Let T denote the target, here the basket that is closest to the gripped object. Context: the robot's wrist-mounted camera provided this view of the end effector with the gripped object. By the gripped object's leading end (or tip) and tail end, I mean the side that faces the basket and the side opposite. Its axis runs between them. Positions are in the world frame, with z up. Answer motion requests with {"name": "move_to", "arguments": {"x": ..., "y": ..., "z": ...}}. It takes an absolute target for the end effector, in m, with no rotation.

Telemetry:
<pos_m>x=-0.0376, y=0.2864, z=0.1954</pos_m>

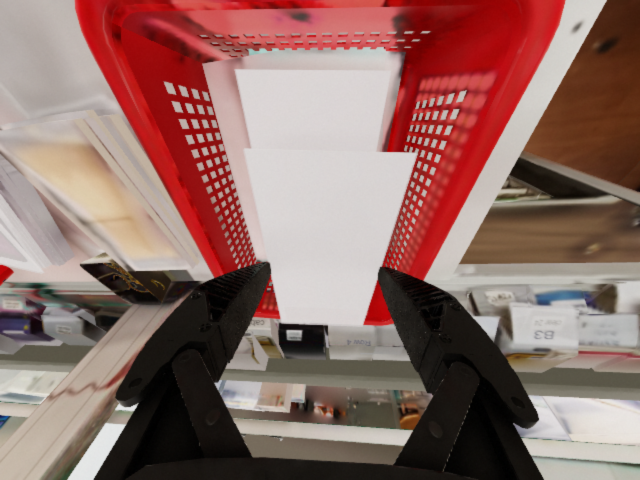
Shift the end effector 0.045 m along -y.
{"name": "move_to", "arguments": {"x": -0.0376, "y": 0.2414, "z": 0.1954}}

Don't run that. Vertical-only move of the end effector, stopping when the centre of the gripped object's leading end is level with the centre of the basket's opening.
{"name": "move_to", "arguments": {"x": -0.0376, "y": 0.2864, "z": 0.1910}}
